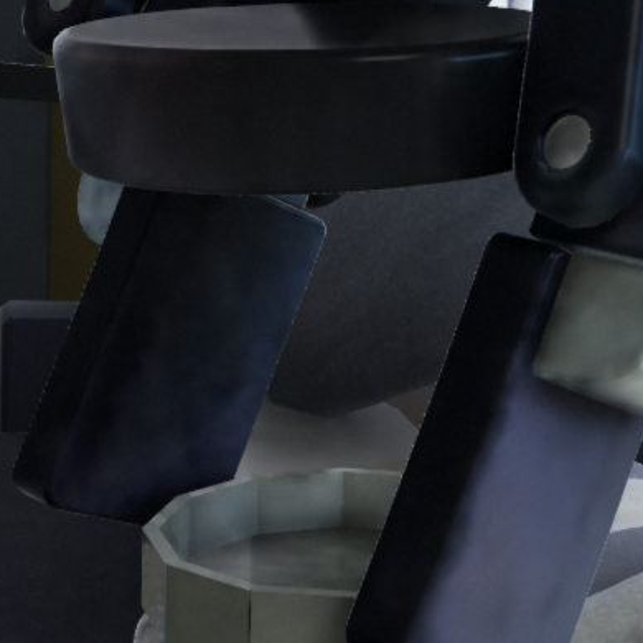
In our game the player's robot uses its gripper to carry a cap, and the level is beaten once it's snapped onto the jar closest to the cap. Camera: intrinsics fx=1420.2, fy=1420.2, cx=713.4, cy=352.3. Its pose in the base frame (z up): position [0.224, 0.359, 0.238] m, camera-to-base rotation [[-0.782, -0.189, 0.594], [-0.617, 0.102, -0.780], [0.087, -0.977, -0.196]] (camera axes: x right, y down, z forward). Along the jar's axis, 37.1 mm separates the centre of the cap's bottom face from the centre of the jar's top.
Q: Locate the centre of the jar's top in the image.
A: [353, 524]
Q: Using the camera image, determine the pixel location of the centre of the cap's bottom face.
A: [332, 144]
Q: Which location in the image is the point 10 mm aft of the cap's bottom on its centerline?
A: [323, 34]
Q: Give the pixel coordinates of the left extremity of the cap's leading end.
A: [73, 155]
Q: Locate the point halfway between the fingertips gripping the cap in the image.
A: [259, 602]
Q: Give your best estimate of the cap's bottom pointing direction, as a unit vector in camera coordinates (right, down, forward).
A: [0.00, 0.95, 0.32]
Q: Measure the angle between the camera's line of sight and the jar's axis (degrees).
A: 71.1°
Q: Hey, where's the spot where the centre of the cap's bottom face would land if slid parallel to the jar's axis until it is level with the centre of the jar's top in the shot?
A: [319, 527]
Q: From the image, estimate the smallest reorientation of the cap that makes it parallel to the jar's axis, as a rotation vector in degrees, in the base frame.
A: [9, 1, 0]
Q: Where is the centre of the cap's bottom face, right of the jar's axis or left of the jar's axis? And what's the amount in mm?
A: Left, 3.2 mm
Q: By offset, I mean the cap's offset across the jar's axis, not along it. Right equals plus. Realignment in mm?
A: 3.2 mm
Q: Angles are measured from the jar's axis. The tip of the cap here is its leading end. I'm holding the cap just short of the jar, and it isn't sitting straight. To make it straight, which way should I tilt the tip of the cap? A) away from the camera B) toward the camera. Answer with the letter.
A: B
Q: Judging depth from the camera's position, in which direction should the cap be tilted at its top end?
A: Away from the camera's position
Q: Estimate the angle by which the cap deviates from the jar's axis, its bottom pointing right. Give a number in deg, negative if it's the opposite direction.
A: 6.5
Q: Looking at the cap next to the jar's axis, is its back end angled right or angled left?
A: Left
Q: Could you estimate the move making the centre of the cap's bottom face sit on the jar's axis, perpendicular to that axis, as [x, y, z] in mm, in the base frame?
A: [-1.3, -3.0, 0.0]
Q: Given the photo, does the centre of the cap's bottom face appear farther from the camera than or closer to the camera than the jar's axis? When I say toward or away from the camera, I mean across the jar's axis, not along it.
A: Closer
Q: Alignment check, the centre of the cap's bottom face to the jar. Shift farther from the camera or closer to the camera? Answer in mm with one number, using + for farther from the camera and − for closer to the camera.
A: 0.8
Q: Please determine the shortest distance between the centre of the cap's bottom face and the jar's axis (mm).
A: 3.3 mm
